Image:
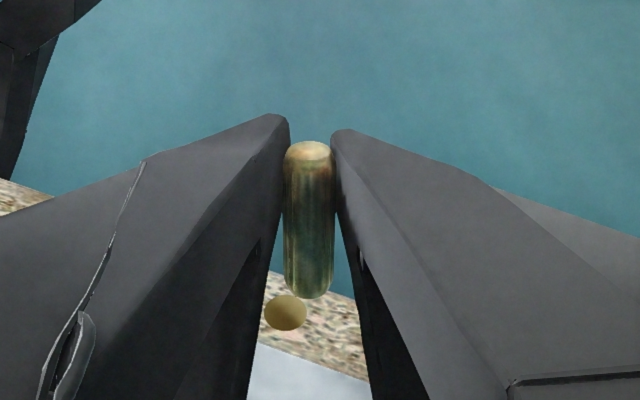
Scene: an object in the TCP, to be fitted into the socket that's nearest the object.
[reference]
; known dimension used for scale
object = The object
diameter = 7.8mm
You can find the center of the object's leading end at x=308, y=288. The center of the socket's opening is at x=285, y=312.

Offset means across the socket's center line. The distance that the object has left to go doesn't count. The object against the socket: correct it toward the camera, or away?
away
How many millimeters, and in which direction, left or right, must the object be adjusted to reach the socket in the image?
3.9 mm, left
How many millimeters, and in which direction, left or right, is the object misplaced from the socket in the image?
3.9 mm, right
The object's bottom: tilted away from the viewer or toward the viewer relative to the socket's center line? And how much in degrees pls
toward, 15 deg
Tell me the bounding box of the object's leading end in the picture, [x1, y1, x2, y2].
[285, 274, 331, 302]
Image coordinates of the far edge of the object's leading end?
x=308, y=274
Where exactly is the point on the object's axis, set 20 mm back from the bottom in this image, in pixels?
x=309, y=178
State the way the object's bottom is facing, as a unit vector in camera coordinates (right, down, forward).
[-0.01, 0.85, 0.53]
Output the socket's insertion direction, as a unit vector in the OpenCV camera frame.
[-0.03, 0.68, 0.73]
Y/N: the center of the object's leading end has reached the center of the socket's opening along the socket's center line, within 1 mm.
no
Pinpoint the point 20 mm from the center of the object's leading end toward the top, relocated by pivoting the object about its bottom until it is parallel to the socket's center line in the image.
x=311, y=202
